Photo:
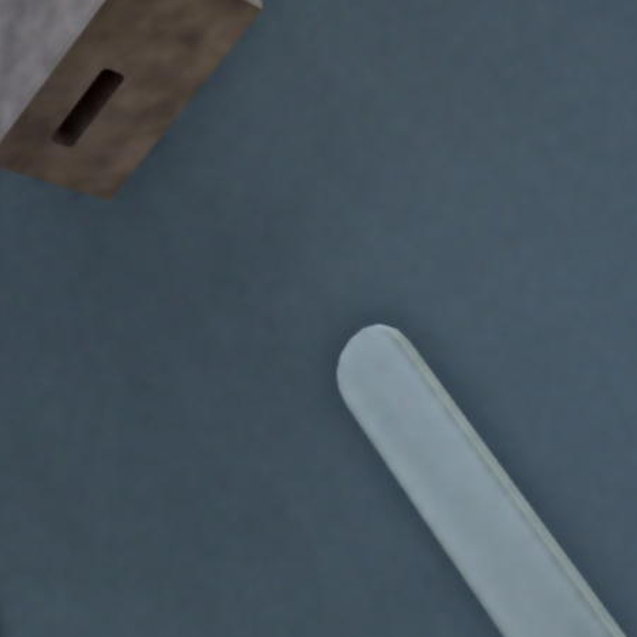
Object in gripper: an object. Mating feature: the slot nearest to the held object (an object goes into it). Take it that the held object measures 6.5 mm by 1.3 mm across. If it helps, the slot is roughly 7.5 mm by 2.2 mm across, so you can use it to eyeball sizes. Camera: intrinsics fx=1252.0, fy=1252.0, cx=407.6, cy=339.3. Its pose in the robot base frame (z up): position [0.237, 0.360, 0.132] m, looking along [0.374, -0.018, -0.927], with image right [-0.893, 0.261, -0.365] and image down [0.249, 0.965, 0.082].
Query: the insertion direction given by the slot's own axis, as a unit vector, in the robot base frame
[0.46, -0.83, -0.30]
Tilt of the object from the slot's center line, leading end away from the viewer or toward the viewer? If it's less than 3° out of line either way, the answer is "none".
none
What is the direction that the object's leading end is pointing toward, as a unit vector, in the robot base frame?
[0.46, -0.84, -0.29]
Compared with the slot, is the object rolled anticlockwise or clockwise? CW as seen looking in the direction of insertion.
anticlockwise
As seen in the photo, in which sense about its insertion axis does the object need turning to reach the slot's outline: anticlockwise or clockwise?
clockwise
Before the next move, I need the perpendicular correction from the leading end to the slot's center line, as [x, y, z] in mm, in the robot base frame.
[5.0, 0.8, 5.5]
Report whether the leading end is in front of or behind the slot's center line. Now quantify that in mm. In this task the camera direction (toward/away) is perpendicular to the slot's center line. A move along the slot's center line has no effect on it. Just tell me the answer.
behind, 3.1 mm
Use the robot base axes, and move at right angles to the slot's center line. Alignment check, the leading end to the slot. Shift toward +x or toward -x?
+x
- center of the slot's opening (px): (87, 108)
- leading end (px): (353, 340)
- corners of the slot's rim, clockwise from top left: (104, 67), (126, 76), (71, 148), (48, 140)
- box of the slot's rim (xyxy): [48, 67, 126, 148]
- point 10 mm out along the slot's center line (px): (142, 194)
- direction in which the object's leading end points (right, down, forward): [-0.53, -0.72, 0.45]
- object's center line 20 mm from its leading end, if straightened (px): (516, 574)
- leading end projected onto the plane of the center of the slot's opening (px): (176, 85)
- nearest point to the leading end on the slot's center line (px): (257, 376)
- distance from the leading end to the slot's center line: 7.4 mm
